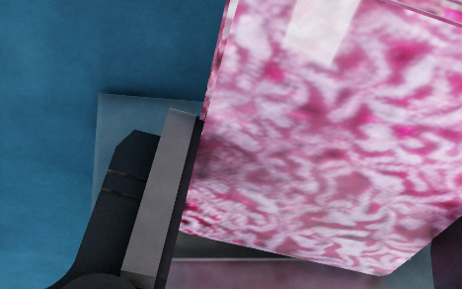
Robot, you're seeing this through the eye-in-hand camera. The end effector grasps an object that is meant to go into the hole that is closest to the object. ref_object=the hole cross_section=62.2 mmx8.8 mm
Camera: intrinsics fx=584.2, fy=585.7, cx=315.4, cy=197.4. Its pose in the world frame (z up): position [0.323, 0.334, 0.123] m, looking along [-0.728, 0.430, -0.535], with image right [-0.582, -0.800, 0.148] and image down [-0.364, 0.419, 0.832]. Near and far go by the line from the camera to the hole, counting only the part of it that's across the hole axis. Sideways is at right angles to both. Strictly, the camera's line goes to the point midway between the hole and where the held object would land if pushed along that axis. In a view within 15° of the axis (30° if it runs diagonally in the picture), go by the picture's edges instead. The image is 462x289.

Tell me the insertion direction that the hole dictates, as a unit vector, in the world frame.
[-0.61, 0.79, 0.00]

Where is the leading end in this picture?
(286, 245)

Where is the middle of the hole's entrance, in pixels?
(286, 243)

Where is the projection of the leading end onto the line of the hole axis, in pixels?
(287, 240)

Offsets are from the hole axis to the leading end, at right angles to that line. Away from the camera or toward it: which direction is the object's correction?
Away from the camera.

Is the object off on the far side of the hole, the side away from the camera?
No

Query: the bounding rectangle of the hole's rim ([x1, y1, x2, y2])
[165, 227, 394, 258]

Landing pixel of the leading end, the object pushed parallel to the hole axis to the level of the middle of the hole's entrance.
(284, 248)

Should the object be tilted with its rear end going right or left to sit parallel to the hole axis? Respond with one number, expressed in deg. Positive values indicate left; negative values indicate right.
4

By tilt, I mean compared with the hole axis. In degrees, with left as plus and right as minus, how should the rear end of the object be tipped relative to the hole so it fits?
+4°

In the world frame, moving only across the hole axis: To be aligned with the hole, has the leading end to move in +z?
no

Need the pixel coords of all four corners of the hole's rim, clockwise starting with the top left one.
(165, 227), (387, 230), (394, 257), (166, 258)

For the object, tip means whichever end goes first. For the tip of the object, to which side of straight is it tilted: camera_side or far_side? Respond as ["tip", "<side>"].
["tip", "far_side"]

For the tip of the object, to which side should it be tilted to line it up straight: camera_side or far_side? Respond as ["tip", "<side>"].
["tip", "camera_side"]

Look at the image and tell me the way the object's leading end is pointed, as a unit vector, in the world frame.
[-0.60, 0.79, -0.13]

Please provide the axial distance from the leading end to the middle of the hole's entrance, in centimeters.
0.2 cm

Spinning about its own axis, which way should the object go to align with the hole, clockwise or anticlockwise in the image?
It should go anticlockwise.

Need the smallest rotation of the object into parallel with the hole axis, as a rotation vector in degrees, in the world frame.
[6, 5, 0]

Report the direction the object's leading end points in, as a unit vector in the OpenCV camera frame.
[-0.30, 0.44, 0.85]
